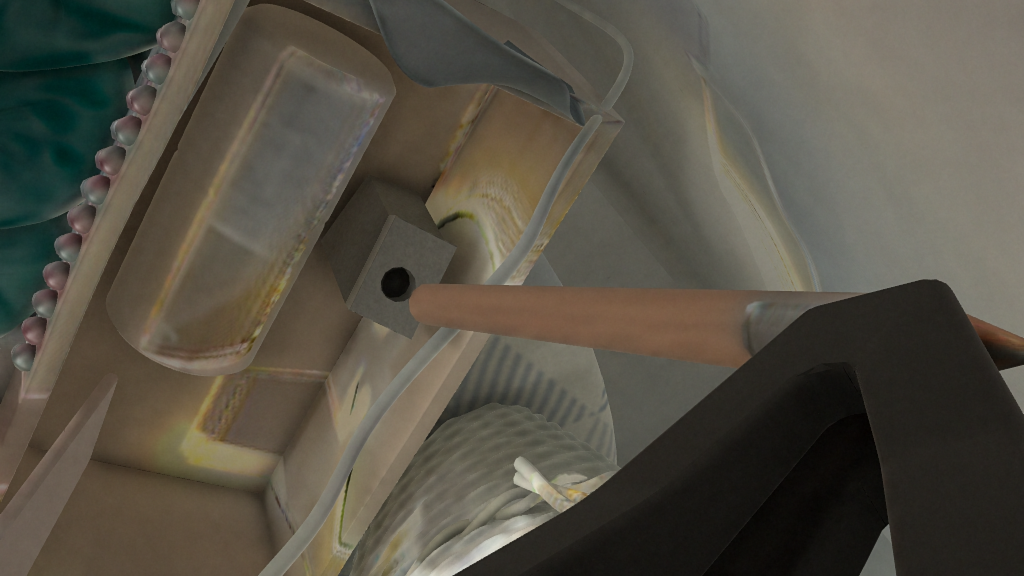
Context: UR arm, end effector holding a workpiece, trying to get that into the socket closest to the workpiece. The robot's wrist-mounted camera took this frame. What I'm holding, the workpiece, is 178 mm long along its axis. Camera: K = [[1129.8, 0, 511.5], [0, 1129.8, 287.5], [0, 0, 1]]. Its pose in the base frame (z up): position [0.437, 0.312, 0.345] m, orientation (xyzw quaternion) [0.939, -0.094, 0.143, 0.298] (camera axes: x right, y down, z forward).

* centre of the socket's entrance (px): [398, 284]
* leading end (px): [428, 304]
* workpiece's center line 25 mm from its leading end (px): [463, 306]
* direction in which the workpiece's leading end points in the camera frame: [-0.36, -0.01, 0.93]
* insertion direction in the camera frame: [-0.19, -0.06, 0.98]
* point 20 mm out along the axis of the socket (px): [405, 288]
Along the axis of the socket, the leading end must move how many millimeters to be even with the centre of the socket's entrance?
Unclear when looking along the axis: about 78 to 113 mm. A look from the side would settle it.
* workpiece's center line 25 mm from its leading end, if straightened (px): [443, 313]
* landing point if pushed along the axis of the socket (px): [394, 281]
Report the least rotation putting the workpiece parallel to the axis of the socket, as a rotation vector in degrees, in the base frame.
[0, -9, 5]
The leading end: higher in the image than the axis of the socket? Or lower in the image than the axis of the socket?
higher
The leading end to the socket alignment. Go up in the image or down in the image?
down
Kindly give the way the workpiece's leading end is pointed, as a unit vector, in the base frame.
[-0.14, -0.51, -0.85]
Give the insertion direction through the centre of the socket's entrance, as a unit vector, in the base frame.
[0.04, -0.51, -0.86]
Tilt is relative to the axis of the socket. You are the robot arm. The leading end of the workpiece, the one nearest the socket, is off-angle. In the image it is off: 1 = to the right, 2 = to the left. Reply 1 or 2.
2
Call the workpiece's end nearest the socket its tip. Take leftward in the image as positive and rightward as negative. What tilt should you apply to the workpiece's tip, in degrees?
-10°
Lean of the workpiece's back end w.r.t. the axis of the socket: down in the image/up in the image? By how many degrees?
3 degrees up
